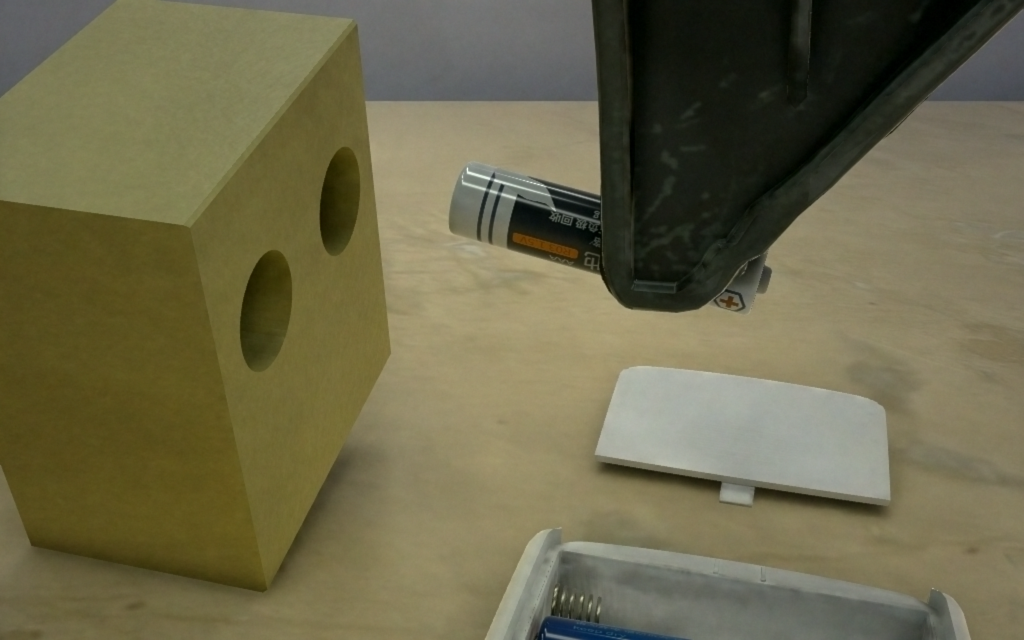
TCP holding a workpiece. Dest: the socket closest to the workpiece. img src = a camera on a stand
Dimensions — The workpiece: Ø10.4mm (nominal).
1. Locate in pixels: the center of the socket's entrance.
[340, 201]

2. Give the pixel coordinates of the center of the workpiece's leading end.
[459, 196]

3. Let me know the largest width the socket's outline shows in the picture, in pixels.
110

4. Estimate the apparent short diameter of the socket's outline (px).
39

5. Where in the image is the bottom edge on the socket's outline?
[334, 256]

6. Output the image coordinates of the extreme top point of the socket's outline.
[346, 146]

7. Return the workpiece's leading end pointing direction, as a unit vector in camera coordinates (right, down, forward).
[-0.95, -0.27, 0.16]

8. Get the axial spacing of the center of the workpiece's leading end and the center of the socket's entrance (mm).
17.4

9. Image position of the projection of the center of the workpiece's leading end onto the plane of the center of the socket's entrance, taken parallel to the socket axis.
[340, 181]

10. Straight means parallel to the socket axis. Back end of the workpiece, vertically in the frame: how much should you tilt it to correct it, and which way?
8°, up

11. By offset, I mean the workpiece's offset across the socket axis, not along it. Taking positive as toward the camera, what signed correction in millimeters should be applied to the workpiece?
-0.8 mm

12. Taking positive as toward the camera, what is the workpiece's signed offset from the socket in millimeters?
+0.8 mm

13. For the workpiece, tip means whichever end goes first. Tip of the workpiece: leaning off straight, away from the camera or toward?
Toward
